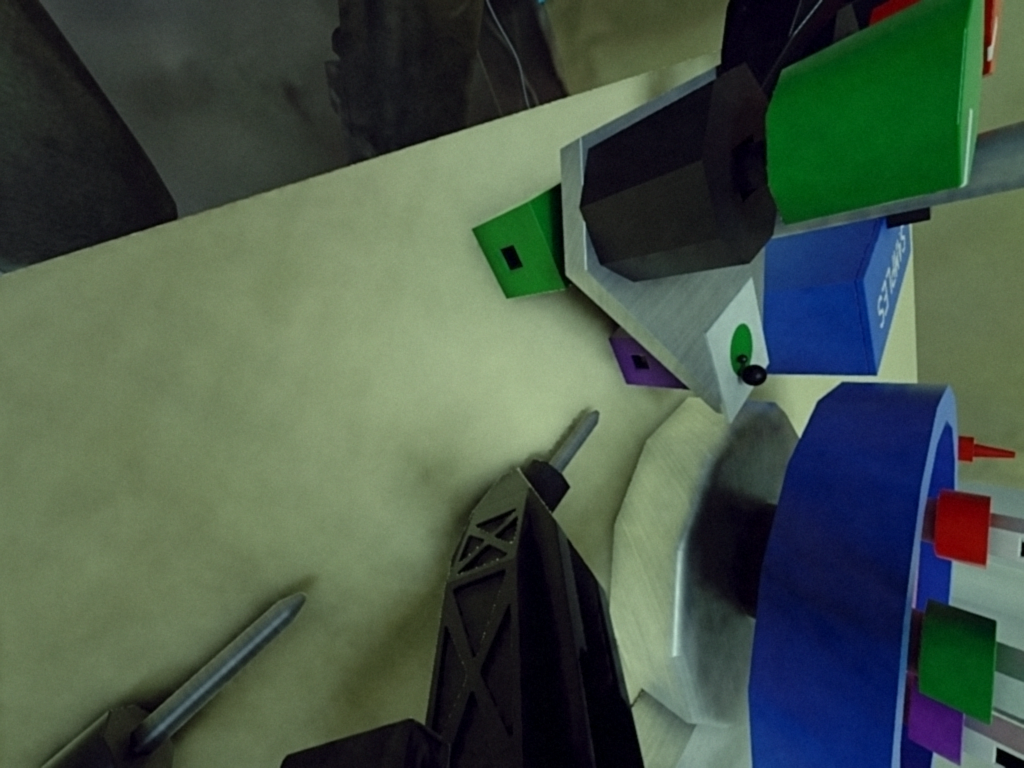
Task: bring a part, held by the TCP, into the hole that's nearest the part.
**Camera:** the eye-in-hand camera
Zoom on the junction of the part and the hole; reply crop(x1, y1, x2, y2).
crop(510, 330, 690, 510)
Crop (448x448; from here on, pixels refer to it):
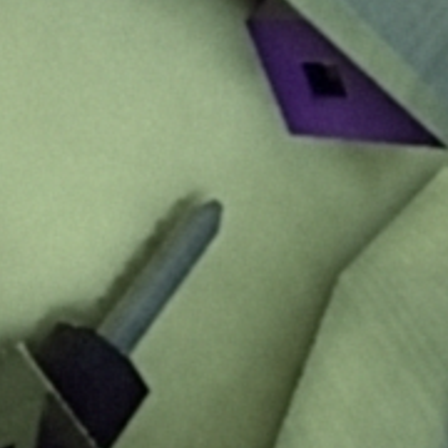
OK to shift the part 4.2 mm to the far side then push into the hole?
Not yet. That move goes the wrong way. Swing the part's back end 4 deg left, pivoting on its leading end. Move the part 4.2 mm to the near side. Then push it straight in.
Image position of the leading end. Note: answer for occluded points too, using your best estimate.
(218, 202)
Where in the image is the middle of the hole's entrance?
(322, 81)
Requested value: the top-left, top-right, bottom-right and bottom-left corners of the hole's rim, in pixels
(297, 64), (334, 64), (348, 99), (311, 98)
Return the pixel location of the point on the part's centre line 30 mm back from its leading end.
(97, 365)
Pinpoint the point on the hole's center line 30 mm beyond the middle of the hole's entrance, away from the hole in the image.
(207, 209)
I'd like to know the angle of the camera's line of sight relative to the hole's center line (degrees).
48 deg
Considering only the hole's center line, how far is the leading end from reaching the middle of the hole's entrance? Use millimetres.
25.4 mm
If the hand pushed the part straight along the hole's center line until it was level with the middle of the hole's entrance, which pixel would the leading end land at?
(312, 98)
